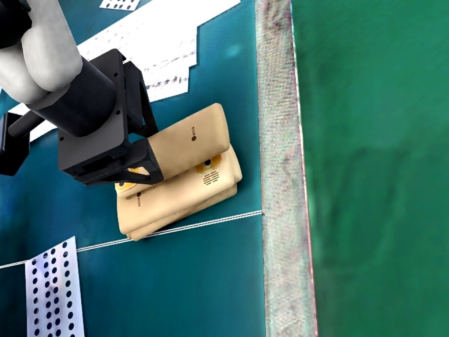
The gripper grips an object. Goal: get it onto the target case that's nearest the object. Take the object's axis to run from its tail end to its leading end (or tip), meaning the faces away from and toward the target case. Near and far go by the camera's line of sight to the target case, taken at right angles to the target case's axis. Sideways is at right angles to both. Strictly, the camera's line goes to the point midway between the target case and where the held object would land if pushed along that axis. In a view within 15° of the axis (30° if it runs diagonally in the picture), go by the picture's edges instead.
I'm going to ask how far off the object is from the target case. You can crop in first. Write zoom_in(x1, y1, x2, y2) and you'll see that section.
zoom_in(0, 0, 270, 270)
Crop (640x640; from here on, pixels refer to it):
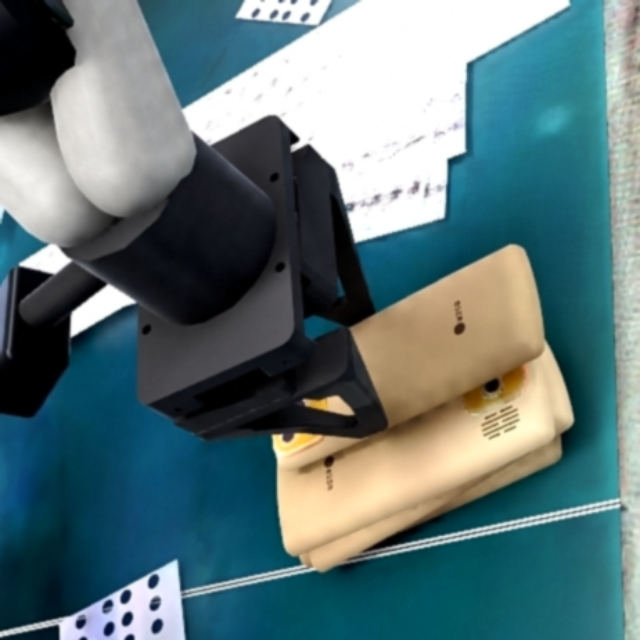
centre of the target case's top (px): x=397, y=438
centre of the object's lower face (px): x=401, y=363
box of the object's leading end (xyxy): [275, 241, 550, 480]
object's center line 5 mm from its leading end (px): x=394, y=358
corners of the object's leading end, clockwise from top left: x=275, y=373, x=526, y=241, x=550, y=352, x=281, y=480
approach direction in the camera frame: [0.48, 0.39, 0.79]
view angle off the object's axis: 45°
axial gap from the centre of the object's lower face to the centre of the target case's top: 8.0 mm
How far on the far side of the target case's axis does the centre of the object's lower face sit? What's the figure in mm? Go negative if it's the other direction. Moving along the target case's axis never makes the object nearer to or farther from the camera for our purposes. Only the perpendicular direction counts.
15.0
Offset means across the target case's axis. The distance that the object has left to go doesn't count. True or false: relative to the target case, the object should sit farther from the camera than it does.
False
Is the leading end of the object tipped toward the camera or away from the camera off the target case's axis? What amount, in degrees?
toward, 1°
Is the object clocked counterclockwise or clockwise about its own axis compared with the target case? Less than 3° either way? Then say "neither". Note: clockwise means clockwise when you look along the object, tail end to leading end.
neither
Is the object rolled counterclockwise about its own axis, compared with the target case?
no
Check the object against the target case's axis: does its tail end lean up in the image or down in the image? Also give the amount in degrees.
down, 1°
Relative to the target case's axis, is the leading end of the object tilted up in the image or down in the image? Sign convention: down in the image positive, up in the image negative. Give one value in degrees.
-1
